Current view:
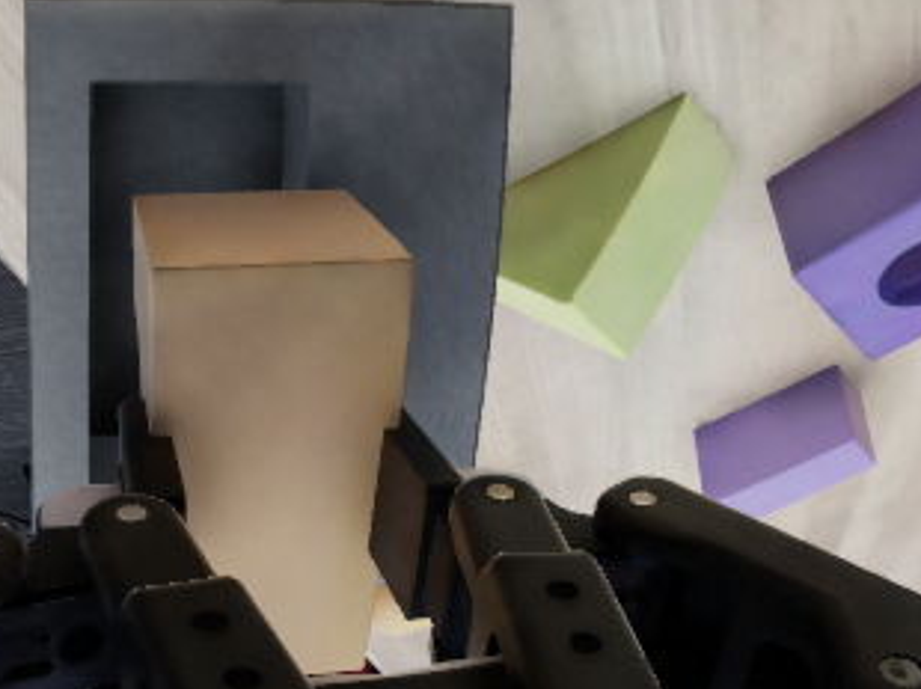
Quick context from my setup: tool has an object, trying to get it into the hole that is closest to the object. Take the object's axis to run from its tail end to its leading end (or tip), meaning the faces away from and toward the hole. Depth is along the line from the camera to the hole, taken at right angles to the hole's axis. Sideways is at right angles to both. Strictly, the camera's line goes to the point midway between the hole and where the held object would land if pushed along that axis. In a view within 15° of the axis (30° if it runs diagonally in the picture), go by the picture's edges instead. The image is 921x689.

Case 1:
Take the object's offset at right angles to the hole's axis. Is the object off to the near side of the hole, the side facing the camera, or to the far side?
far
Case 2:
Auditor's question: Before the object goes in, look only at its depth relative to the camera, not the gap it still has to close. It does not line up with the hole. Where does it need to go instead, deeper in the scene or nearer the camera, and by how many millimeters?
Nearer the camera, 18.1 mm
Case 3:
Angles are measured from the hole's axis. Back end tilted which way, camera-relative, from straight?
Away from the camera.
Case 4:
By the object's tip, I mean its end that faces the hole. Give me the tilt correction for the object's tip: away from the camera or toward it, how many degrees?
Away from the camera, 5°
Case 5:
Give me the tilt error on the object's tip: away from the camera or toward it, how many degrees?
Toward the camera, 5°
